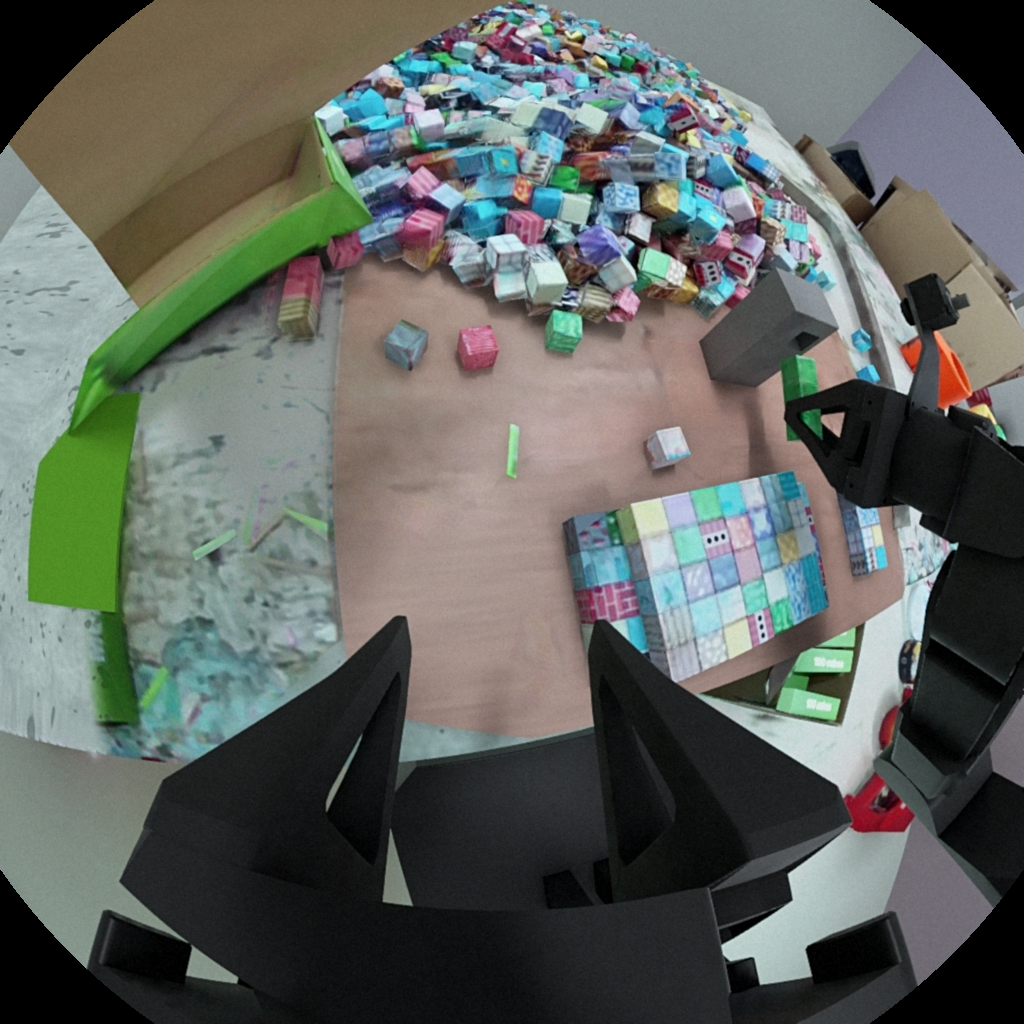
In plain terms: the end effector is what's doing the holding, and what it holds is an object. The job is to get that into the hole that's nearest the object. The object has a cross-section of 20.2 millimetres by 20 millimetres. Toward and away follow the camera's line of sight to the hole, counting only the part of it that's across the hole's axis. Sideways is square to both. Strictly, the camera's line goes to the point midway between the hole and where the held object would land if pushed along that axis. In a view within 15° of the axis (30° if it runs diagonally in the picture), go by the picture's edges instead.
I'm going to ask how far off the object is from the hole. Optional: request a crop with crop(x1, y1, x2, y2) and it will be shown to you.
crop(710, 330, 850, 470)
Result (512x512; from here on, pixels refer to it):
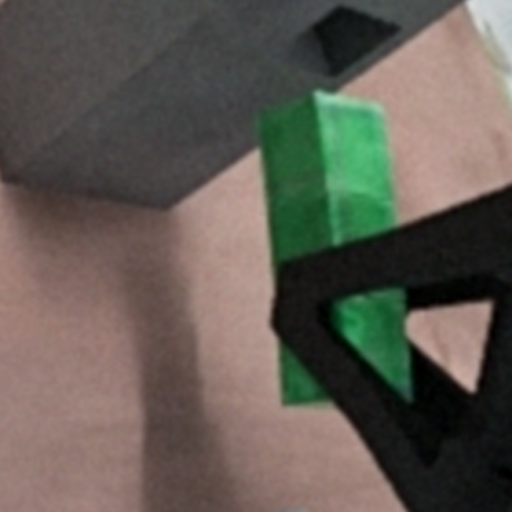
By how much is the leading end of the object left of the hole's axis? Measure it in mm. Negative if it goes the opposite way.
8.8
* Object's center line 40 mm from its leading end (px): (339, 304)
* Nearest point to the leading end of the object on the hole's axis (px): (353, 85)
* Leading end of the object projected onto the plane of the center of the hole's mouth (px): (303, 66)
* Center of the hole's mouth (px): (337, 42)
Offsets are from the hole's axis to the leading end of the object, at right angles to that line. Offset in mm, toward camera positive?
-5.2 mm
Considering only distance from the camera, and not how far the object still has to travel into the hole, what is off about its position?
It is too far from the camera
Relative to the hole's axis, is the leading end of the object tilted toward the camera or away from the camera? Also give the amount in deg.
Toward, 10°
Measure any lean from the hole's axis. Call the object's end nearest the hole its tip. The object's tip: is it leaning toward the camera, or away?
toward
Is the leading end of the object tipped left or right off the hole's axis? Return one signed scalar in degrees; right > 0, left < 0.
13
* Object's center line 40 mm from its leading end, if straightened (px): (378, 289)
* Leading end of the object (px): (318, 108)
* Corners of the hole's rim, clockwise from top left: (268, 58), (339, 3), (404, 28), (334, 78)
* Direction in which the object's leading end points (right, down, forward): [-0.04, -1.00, -0.07]
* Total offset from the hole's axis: 10.3 mm
